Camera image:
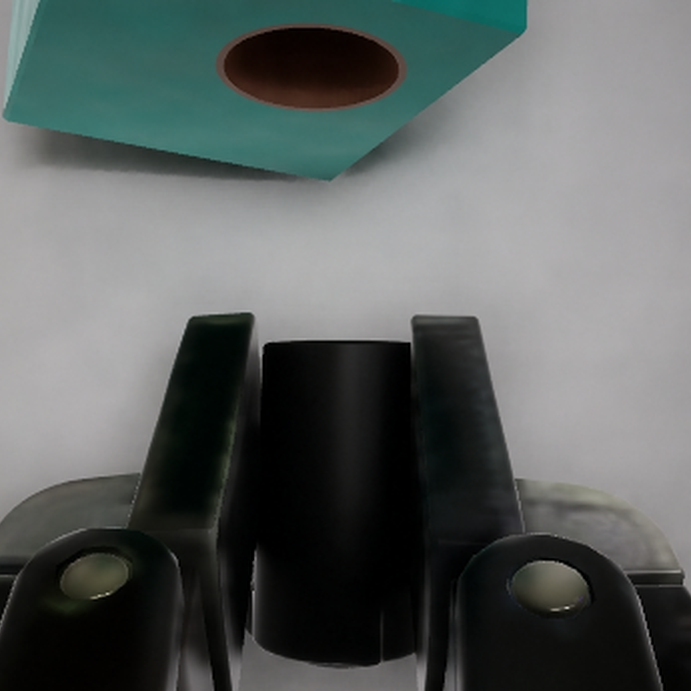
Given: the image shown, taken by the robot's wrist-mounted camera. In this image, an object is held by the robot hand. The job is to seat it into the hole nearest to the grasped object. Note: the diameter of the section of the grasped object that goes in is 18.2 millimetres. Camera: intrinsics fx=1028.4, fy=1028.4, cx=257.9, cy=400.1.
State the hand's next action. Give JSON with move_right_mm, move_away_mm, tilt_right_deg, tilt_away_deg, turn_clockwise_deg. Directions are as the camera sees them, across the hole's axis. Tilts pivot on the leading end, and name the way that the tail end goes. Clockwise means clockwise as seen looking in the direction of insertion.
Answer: {"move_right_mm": -4.4, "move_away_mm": -3.6, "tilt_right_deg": -3, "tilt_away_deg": -10, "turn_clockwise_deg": 0}
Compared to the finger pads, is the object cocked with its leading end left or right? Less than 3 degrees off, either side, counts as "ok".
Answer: ok
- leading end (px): (340, 341)
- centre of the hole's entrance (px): (310, 71)
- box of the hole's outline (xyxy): [223, 27, 398, 108]
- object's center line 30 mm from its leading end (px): (341, 622)
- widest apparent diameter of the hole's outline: 175 px
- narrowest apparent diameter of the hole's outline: 80 px
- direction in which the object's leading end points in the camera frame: [0.00, -1.00, -0.03]
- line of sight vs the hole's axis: 64 degrees
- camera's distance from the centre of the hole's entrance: 11.6 cm
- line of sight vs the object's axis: 89 degrees
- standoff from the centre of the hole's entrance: 28.7 mm
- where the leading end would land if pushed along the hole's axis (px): (350, 87)
